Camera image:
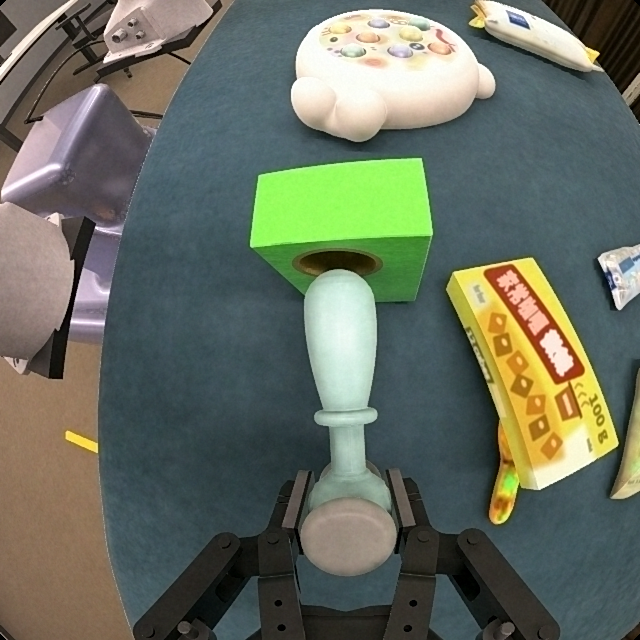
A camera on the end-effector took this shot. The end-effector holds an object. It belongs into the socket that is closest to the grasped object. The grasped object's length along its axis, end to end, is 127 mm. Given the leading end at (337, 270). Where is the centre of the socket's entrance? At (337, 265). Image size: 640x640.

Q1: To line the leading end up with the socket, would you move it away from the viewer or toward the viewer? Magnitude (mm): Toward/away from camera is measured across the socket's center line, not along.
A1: toward, 0.1 mm
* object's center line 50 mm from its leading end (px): (343, 380)
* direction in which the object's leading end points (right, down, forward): [-0.05, -0.98, 0.20]
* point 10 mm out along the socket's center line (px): (337, 285)
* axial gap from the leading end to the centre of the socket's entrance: 2.7 mm
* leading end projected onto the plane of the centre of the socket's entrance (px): (337, 265)
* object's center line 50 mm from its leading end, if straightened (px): (335, 380)
